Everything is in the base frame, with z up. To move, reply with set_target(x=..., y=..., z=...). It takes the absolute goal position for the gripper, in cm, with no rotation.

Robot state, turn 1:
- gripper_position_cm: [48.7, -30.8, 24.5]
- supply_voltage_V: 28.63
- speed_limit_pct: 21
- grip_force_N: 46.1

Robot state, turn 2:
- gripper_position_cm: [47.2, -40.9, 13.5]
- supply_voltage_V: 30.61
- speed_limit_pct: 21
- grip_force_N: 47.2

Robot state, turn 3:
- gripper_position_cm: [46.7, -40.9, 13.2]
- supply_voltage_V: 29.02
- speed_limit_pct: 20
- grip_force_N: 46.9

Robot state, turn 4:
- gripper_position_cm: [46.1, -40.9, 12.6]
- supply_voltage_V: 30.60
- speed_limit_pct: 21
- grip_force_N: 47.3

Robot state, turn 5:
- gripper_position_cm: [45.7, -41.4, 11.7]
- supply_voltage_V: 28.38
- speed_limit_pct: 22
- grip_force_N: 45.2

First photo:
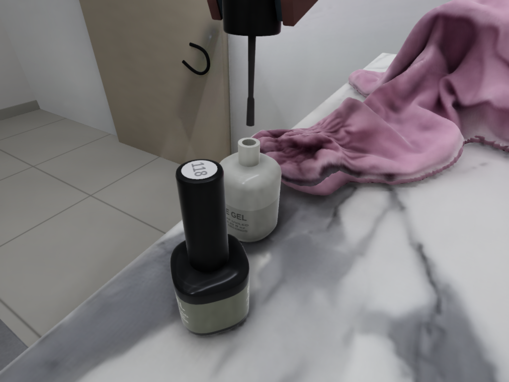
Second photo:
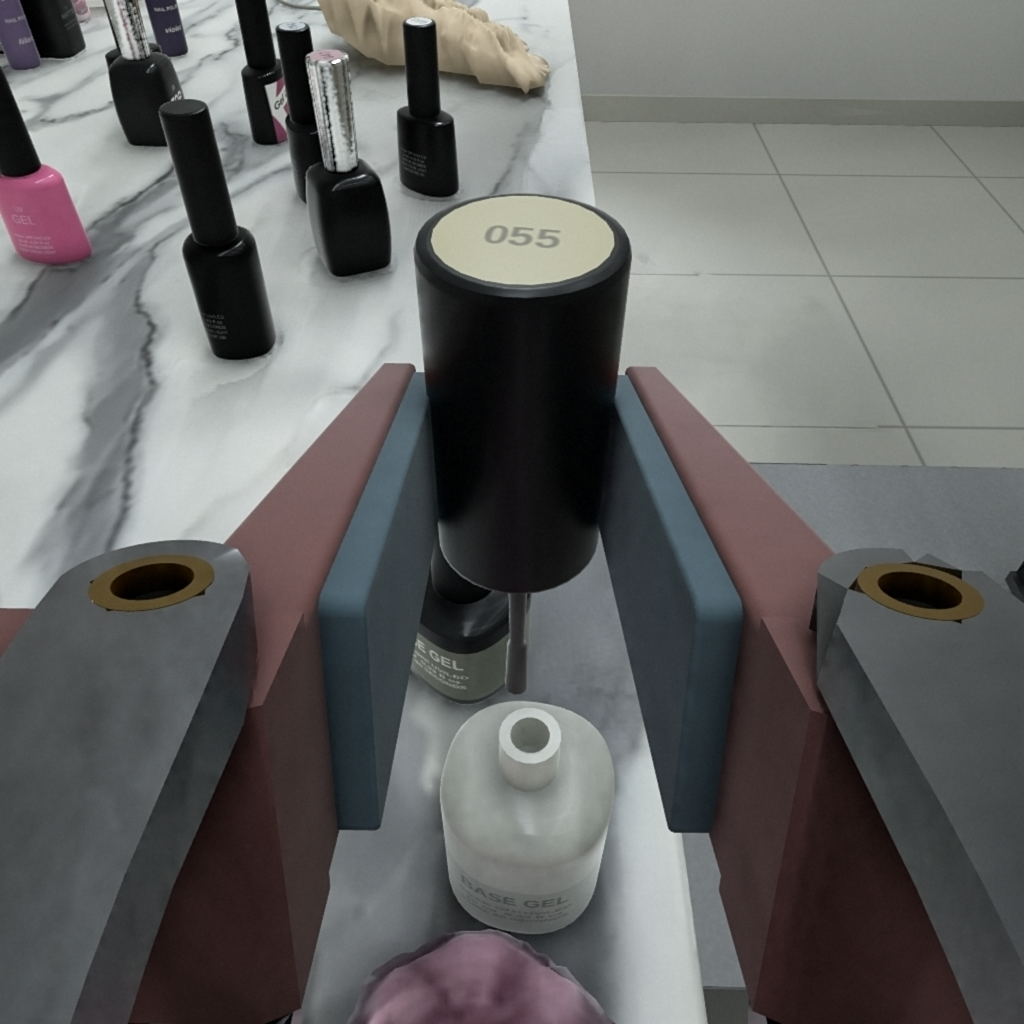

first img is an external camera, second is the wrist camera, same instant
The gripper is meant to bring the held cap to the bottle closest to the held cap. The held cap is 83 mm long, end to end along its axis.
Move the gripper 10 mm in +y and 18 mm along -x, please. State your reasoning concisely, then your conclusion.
Now at [45.7, -41.4, 11.7]
Move by [-1.8, 1.0, 0.0]
x: 45.7 - 1.8 = 43.9
y: -41.4 + 1.0 = -40.4
z: 11.7 + 0.0 = 11.7
Final answer: set_target(x=43.9, y=-40.4, z=11.7)

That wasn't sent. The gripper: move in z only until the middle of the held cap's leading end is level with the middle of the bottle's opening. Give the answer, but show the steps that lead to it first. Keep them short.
Now at [45.7, -41.4, 11.7]
Move by [0.0, 0.0, -1.1]
x: 45.7 + 0.0 = 45.7
y: -41.4 + 0.0 = -41.4
z: 11.7 - 1.1 = 10.6
Final answer: set_target(x=45.7, y=-41.4, z=10.6)

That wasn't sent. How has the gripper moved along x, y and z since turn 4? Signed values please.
[-0.4, -0.5, -0.9]
